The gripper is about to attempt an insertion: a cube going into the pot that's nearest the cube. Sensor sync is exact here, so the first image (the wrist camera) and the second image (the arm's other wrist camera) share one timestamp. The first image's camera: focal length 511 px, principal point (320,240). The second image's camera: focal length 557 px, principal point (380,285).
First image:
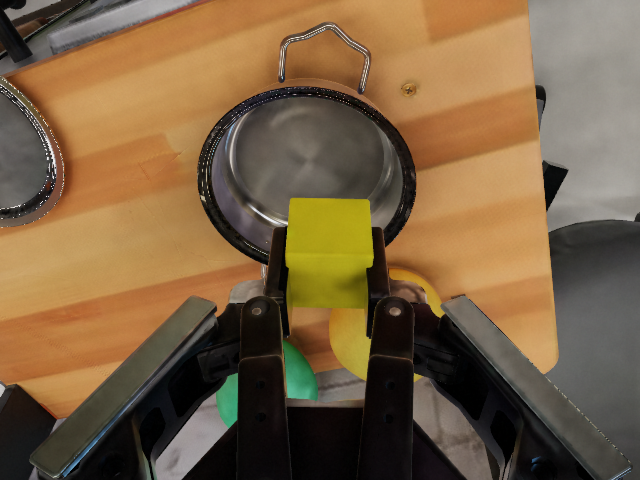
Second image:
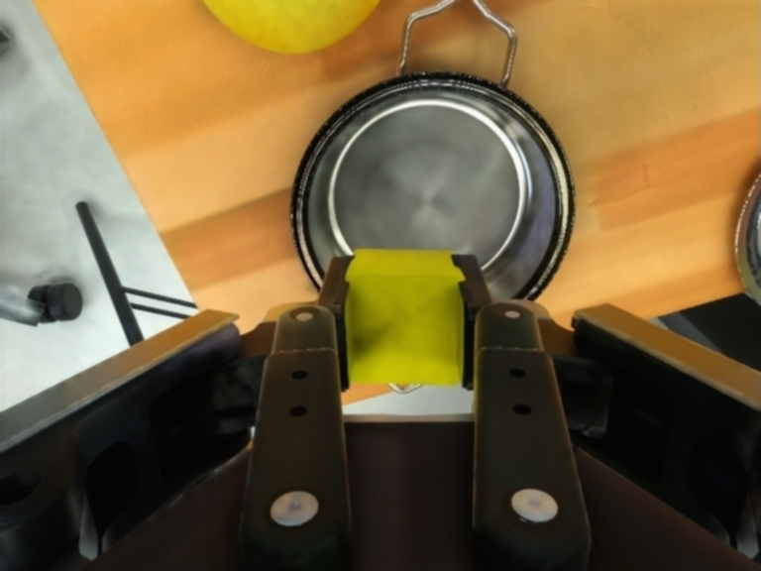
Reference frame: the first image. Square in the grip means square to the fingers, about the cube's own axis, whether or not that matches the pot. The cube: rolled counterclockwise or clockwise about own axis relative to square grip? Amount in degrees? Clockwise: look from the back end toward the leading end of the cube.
clockwise, 2°
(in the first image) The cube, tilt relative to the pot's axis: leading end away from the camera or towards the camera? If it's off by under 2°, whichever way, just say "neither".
towards
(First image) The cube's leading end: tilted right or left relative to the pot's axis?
left
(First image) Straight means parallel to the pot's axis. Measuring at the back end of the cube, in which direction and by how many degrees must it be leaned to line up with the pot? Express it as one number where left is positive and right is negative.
+2°
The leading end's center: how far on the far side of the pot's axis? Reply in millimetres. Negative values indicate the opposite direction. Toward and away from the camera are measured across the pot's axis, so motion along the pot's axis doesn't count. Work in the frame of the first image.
-11.2
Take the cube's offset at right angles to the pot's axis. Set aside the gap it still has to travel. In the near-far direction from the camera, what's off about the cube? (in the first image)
It's too near the camera.
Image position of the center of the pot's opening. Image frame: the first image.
(306,192)
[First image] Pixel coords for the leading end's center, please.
(328,225)
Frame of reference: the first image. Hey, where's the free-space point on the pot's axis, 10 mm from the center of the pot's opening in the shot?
(304,204)
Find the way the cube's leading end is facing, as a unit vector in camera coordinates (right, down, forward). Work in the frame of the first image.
[0.02, -0.72, 0.70]
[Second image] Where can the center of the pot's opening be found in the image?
(432,223)
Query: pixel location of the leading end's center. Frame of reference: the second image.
(402,296)
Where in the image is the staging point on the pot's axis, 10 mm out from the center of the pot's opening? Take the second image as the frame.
(434,232)
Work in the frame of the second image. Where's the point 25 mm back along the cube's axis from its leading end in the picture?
(403,326)
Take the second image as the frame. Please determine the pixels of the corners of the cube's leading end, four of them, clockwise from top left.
(353,248), (454,249), (449,343), (354,341)
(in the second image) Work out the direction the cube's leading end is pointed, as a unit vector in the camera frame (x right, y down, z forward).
[0.03, -0.28, 0.96]
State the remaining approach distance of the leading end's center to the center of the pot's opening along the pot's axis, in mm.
39.0 mm
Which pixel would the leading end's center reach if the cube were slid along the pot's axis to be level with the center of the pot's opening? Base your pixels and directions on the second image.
(400,251)
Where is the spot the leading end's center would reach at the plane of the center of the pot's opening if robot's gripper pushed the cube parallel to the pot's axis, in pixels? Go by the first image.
(330,173)
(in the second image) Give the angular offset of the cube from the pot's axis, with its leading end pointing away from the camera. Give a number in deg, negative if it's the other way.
7
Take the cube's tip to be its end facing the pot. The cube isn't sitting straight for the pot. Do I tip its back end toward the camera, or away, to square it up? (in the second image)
Away
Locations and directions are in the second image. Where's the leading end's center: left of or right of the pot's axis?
left
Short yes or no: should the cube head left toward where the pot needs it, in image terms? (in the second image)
No
